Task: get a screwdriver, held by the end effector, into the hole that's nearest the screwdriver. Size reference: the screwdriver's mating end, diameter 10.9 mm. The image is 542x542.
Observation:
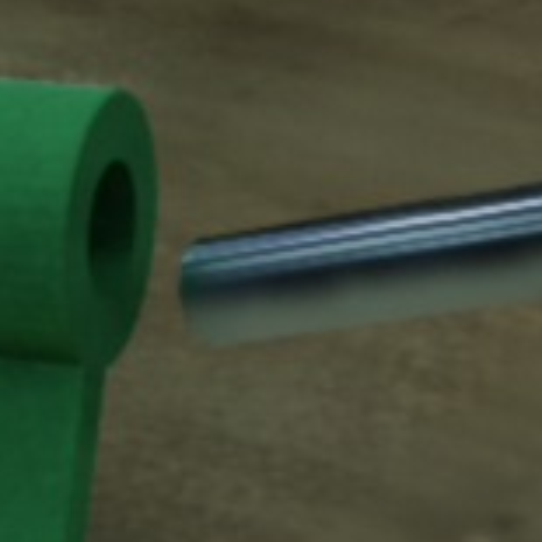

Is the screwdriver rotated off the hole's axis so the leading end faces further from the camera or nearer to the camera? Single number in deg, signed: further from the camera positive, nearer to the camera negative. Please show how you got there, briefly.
If it were straight, the screwdriver would be seen about 73° from end-on
It's seen about 58° from end-on
Its tail end leans 73 - 58 = 15° nearer to the camera, so its leading end points further from the camera
So: +15
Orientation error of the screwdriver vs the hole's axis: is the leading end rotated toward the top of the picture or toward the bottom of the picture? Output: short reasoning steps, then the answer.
Leading end at (206, 292)
30 mm back along its center line: (477, 250)
If it were straight, that would be at (506, 324)
The difference has a component of 70.2 px toward the top of the picture
At about 10.62 px/mm, that's 70.2 / 10.62 = 6.6 mm
Its tail end leans asin(6.6 / 30) = 13° that way, so its leading end points toward the bottom of the picture
So: Down
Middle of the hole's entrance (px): (112, 230)
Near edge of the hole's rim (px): (88, 227)
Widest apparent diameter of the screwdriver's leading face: 108 px
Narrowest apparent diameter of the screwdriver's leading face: 57 px
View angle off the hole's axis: 71 degrees
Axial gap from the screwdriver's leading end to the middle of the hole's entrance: 10.4 mm
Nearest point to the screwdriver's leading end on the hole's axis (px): (210, 240)
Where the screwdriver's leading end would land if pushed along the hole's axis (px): (108, 281)
